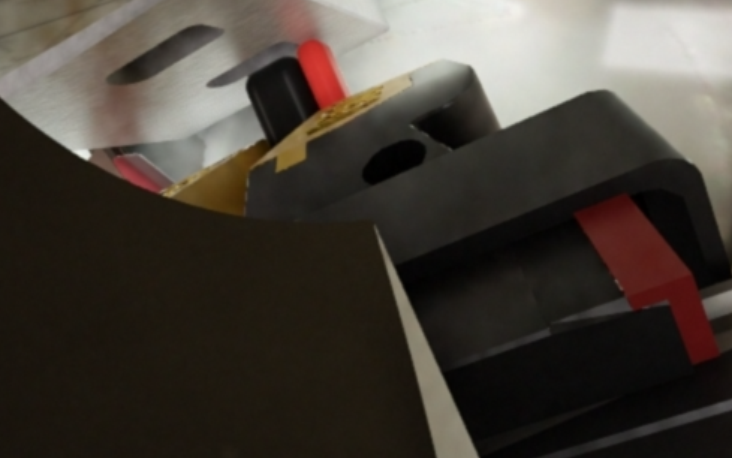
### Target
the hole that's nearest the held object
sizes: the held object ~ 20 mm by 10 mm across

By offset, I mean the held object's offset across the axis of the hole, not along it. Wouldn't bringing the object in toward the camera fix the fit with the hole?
Yes

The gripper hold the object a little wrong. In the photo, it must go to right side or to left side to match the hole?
Left side
